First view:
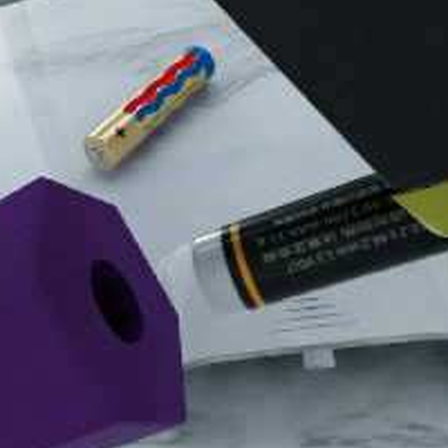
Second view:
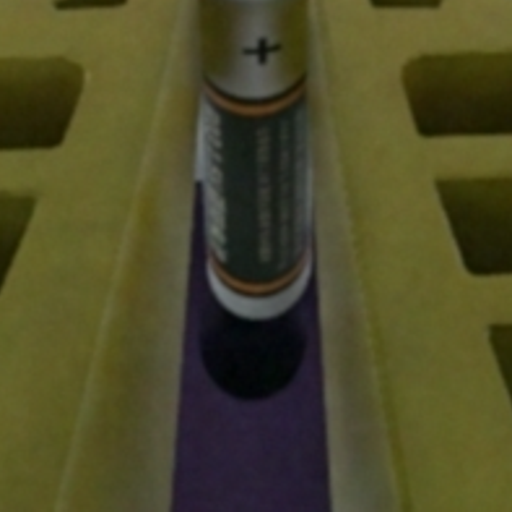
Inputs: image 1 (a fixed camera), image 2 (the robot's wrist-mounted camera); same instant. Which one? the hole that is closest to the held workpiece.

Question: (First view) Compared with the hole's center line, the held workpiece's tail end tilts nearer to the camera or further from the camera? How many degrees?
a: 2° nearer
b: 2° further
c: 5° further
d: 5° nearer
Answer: c

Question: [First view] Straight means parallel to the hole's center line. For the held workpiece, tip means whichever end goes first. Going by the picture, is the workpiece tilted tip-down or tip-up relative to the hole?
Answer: tip-up

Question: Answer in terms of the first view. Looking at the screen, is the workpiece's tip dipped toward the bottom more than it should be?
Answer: No
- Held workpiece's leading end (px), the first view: (204, 279)
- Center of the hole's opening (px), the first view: (117, 301)
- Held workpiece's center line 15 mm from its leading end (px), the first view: (338, 235)
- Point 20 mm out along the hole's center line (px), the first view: (271, 231)
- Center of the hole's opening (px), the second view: (253, 331)
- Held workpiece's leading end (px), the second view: (259, 265)
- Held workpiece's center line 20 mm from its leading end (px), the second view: (257, 134)
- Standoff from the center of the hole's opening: 10.8 mm
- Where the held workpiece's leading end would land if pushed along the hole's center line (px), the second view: (260, 311)
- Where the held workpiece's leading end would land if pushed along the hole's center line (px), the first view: (125, 314)
